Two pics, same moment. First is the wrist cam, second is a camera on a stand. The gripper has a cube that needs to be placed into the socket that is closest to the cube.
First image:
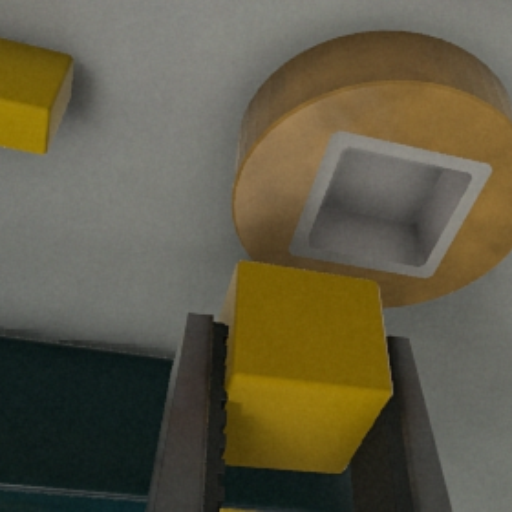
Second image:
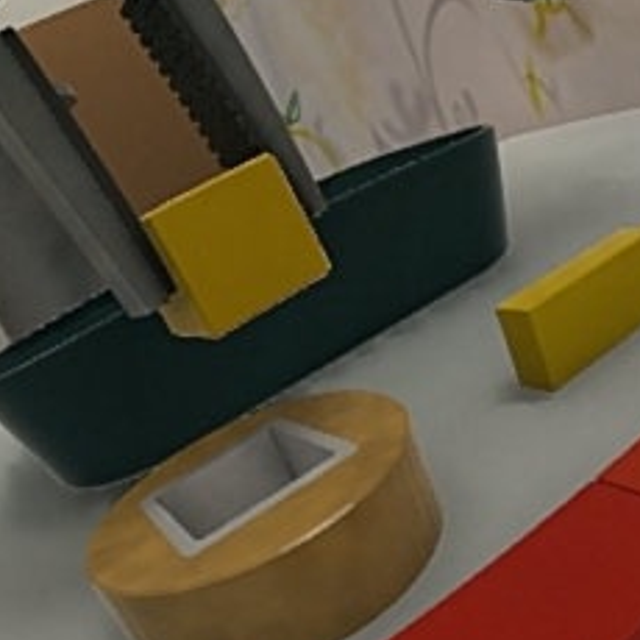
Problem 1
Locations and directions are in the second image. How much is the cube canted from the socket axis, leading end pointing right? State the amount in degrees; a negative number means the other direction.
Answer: 1.3
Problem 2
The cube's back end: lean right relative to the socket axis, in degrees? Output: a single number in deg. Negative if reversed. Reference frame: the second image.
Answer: -1.3
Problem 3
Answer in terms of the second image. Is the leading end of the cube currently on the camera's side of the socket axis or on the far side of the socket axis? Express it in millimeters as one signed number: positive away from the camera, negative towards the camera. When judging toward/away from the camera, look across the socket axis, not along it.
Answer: 13.9
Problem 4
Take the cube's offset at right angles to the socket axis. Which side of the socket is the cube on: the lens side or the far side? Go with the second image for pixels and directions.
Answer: the far side
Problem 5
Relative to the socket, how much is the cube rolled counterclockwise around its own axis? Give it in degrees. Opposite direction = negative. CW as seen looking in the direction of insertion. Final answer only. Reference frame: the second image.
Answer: -0.3
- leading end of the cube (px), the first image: (291, 313)
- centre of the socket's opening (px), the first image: (386, 211)
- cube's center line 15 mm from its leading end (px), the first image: (292, 375)
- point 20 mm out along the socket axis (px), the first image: (395, 274)
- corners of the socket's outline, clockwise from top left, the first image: (344, 145), (474, 174), (423, 267), (304, 246)
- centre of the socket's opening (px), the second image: (238, 477)
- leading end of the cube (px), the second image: (249, 305)
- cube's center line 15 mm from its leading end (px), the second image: (215, 243)
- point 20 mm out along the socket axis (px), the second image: (194, 393)
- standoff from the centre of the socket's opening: 28.3 mm
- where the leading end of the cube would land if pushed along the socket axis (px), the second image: (304, 419)
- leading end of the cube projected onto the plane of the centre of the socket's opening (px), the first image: (291, 219)
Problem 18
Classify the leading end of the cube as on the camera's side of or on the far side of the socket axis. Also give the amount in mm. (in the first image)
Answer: 0.5 mm to the far side
